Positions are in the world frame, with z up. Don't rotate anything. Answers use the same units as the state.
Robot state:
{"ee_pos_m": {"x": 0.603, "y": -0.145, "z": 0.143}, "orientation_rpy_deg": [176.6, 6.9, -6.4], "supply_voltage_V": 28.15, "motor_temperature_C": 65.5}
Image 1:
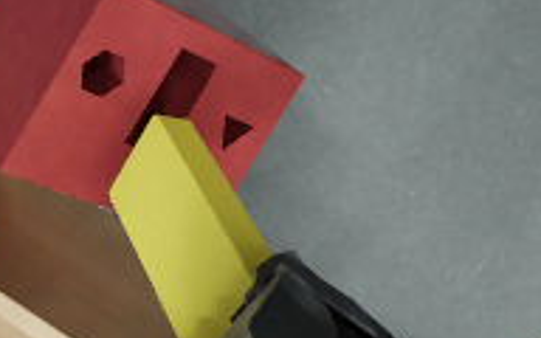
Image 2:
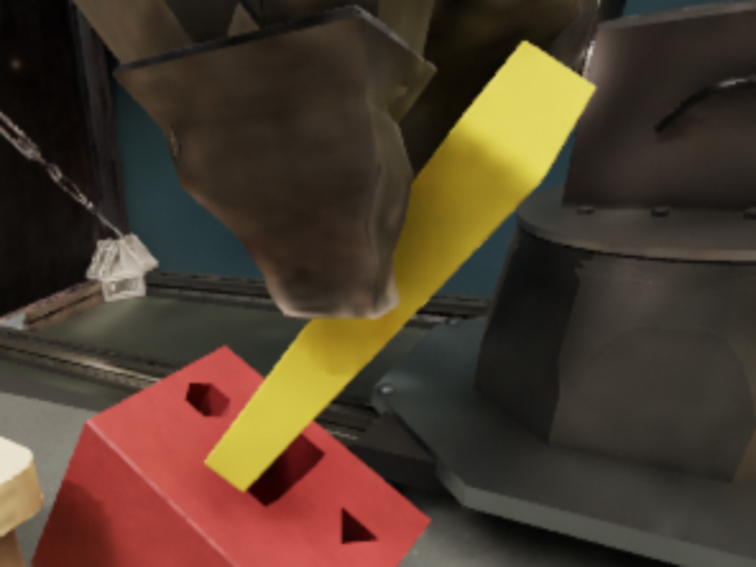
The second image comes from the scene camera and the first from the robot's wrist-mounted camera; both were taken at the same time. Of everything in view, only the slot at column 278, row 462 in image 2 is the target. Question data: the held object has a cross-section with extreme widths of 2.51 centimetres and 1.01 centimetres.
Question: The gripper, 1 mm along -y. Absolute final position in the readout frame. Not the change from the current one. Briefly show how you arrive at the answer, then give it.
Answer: Now at {"x": 0.603, "y": -0.145, "z": 0.143}
Move by {"x": 0.000, "y": -0.001, "z": 0.000}
x: 0.603 + 0.000 = 0.603
y: -0.145 - 0.001 = -0.146
z: 0.143 + 0.000 = 0.143
Final answer: {"x": 0.603, "y": -0.146, "z": 0.143}

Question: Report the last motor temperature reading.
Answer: 65.5 C
